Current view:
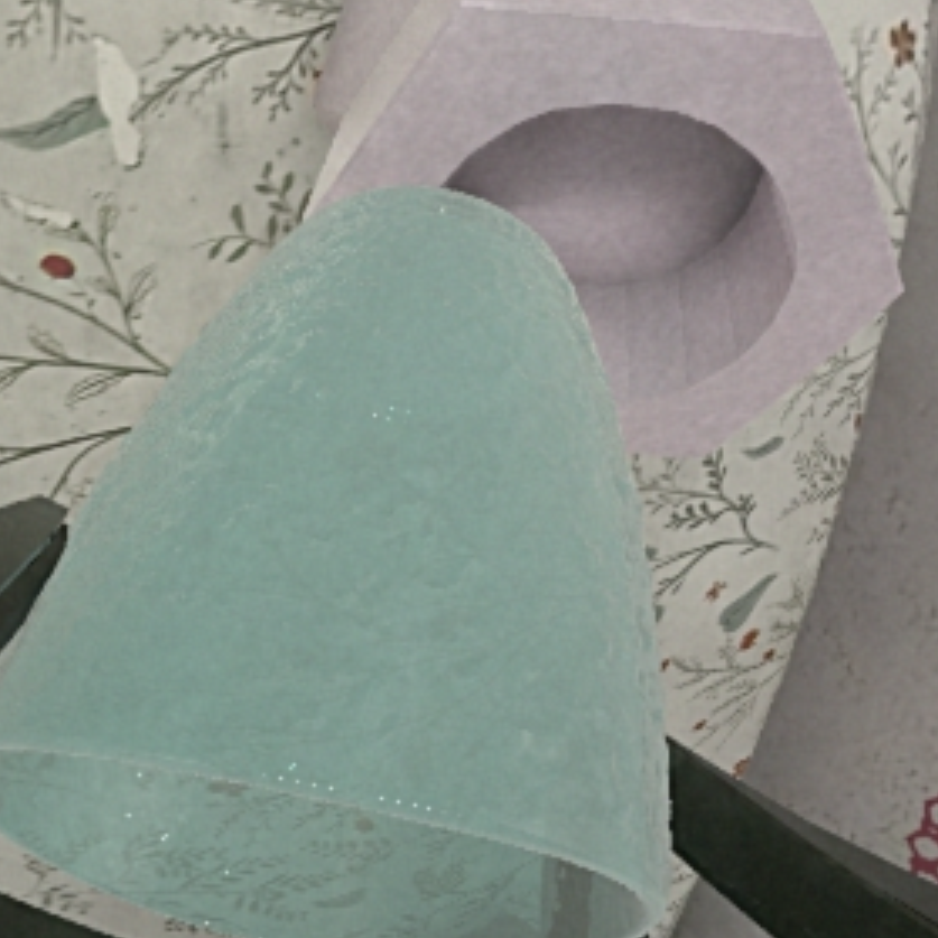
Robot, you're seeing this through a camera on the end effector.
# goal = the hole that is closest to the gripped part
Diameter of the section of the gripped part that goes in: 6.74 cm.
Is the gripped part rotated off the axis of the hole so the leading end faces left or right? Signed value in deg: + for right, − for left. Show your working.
Leading end at (421, 308)
50 mm back along its center line: (371, 547)
If it were straight, that would be at (364, 551)
The difference has a component of 6.9 px right
At about 7.43 px/mm, that's 6.9 / 7.43 = 0.9 mm
Its rear end leans asin(0.9 / 50) = 1° that way, so its leading end points left
Final answer: -1
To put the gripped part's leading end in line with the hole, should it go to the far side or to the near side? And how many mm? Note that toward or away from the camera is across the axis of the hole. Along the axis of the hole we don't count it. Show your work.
Leading end at (421, 308), hole at (607, 272)
Gap along the axis ≈ 13.8 mm
Pushed straight in, it lands at (432, 258)
Its miss has a component of 1.3 px to the far side
Scale that way ≈ 4.27 px/mm
Offset = 1.3 / 4.27 = 0.3 mm
Final answer: Near side, 0.3 mm
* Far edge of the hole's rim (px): (584, 402)
